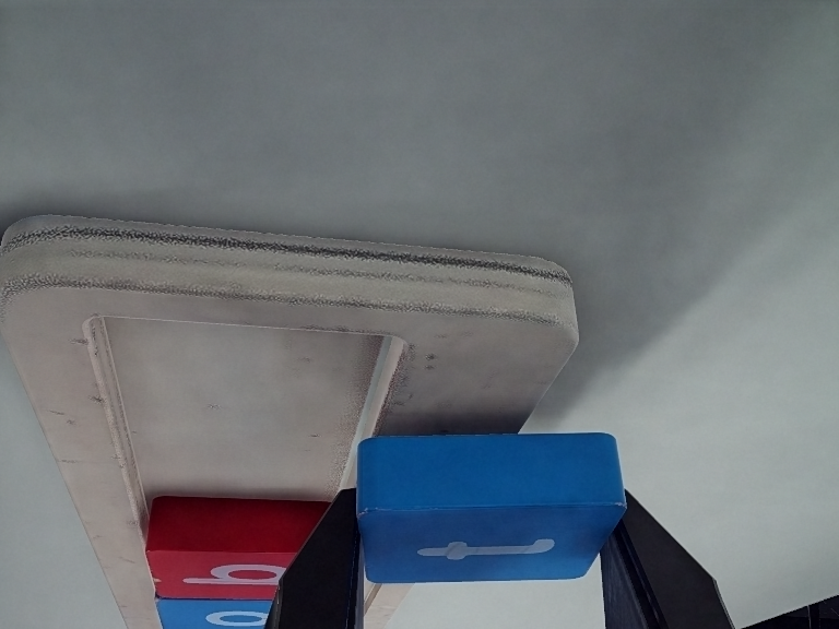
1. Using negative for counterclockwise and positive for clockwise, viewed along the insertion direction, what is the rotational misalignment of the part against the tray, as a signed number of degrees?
-10°
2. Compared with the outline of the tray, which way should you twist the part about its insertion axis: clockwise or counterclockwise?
Twist it clockwise.
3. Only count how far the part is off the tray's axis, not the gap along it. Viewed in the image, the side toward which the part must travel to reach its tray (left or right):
Left
